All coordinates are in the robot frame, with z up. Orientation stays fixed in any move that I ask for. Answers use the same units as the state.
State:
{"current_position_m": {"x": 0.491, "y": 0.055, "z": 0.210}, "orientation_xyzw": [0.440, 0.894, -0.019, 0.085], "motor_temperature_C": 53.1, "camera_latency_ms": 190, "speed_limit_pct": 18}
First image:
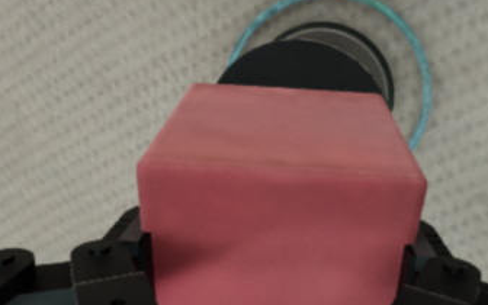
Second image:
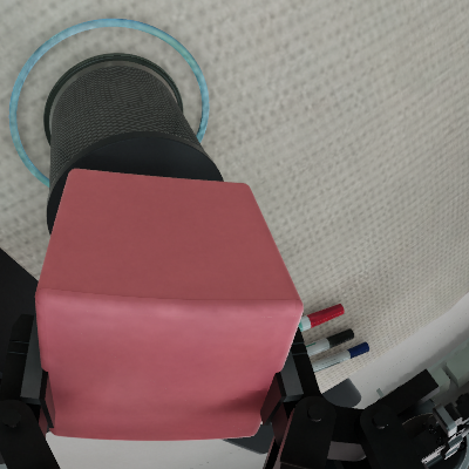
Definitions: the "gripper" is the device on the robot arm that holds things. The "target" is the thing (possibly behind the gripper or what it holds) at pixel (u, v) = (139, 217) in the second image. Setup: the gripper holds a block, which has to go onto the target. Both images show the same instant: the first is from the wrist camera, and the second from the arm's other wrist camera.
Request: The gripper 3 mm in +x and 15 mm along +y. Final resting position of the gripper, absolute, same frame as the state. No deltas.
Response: {"x": 0.494, "y": 0.070, "z": 0.210}
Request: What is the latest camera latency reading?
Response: 190 ms
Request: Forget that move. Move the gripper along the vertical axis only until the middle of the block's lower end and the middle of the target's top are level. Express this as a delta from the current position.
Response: {"x": 0.000, "y": 0.000, "z": -0.029}
